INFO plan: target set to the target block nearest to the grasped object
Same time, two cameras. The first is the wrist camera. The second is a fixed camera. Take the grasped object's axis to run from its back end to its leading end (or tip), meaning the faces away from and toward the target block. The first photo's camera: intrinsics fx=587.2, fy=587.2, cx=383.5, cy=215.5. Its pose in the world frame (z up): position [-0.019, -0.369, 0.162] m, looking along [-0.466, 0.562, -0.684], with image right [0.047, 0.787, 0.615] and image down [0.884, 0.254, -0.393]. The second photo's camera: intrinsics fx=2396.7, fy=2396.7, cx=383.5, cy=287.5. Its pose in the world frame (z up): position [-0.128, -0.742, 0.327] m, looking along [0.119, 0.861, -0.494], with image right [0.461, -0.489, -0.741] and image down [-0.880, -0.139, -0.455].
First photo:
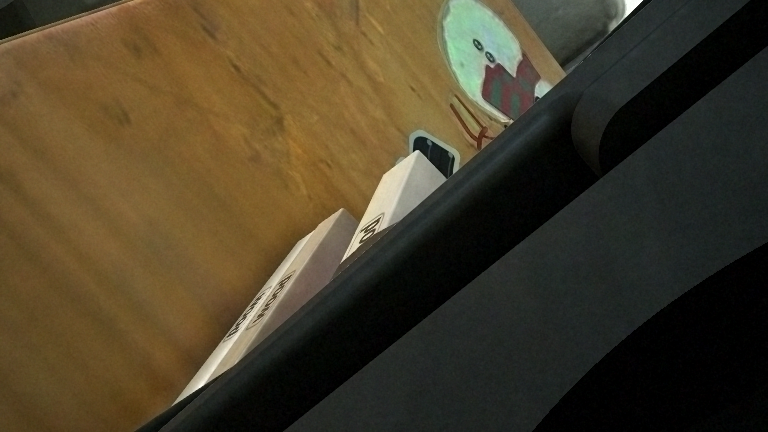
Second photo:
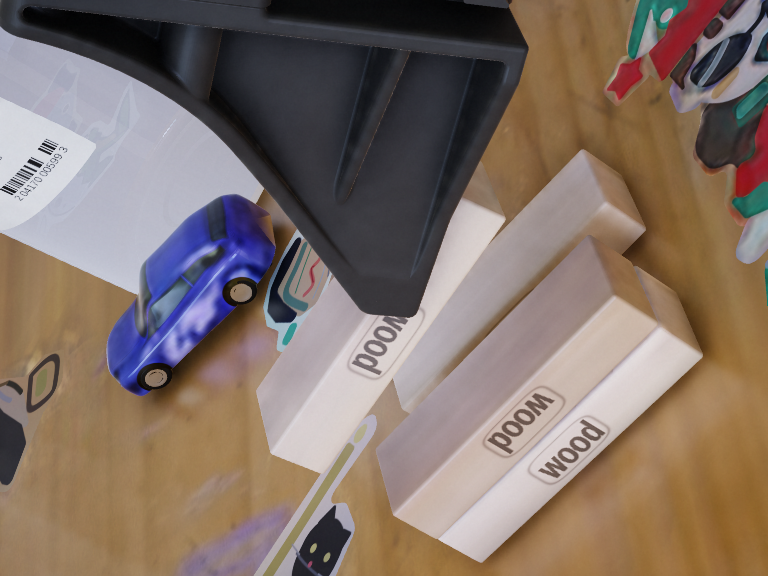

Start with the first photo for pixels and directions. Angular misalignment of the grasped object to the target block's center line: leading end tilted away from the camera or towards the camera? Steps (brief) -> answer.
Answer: If it were straight, the grasped object would be seen about 43° from end-on
It's seen about 51° from end-on
Its back end leans 51 - 43 = 8° away from the camera, so its leading end points towards the camera
So: Towards
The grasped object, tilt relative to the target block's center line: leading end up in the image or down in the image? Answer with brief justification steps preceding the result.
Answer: Leading end at (377, 291)
10 mm back along its center line: (406, 274)
If it were straight, that would be at (404, 278)
The difference has a component of 2.2 px up in the image
At about 4.36 px/mm, that's 2.2 / 4.36 = 0.5 mm
Its back end leans asin(0.5 / 10) = 3° that way, so its leading end points down in the image
So: Down
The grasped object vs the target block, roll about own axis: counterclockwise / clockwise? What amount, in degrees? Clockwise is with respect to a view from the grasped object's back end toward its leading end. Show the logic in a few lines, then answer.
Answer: Across its leading end, its midline runs from (341, 258) to (412, 323)
Matched to the target block, that would run from (341, 257) to (411, 324)
So it's rolled about 2° counterclockwise
So: Counterclockwise, 2°
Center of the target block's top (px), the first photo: (317, 320)
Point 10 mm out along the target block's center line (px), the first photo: (338, 310)
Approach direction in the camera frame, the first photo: [-0.62, 0.39, 0.68]
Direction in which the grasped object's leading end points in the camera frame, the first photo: [-0.67, 0.47, 0.57]
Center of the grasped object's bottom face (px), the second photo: (403, 320)
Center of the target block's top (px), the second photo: (489, 374)
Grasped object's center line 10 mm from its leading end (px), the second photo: (365, 304)
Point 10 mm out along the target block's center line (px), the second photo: (457, 355)
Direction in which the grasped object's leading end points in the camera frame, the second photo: [0.83, 0.36, 0.42]
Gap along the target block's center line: 27.0 mm
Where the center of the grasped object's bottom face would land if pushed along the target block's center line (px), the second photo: (490, 373)
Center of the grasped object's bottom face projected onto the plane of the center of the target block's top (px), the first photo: (317, 322)
